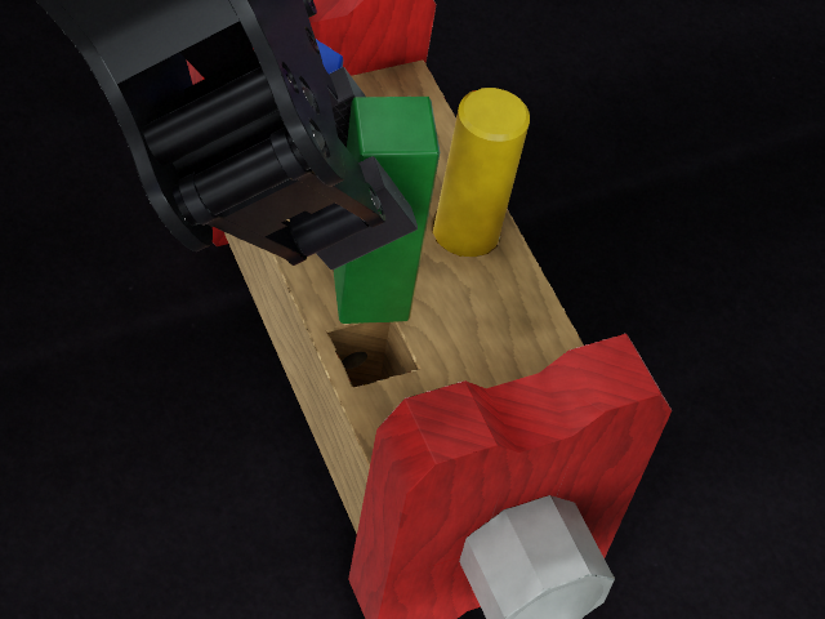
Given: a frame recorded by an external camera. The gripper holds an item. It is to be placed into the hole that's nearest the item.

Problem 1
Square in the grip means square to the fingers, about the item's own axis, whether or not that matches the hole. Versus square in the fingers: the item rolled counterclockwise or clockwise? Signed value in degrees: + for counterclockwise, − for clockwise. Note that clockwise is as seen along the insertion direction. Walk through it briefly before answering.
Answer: Across its leading end, its midline runs from (335,297) to (406,294)
Square in the fingers, that would run from (336,301) to (405,290)
So it's rolled about 9° clockwise
Answer: -9
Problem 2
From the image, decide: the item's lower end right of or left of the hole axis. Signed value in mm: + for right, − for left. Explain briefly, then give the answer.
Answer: Leading end at (371,296), hole at (373,349)
Gap along the axis ≈ 20.0 mm
Pushed straight in, it lands at (362,349)
Its miss has a component of 10.7 px left
Scale that way ≈ 4.54 px/mm
Offset = 10.7 / 4.54 = 2.4 mm
Answer: -2.4
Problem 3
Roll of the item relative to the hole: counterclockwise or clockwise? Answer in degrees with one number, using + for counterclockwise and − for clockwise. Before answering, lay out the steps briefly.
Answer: Across its leading end, its midline runs from (335,297) to (406,294)
Matched to the hole, that would run from (337,305) to (403,287)
So it's rolled about 16° clockwise
Answer: -16
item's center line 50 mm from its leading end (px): (394,137)
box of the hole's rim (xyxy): [327, 313, 419, 387]
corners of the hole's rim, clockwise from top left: (327,331), (392,313), (419,368), (353,387)
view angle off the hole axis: 35°
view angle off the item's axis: 37°
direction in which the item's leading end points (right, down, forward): [-0.11, 0.58, 0.81]
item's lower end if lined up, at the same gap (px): (382,296)
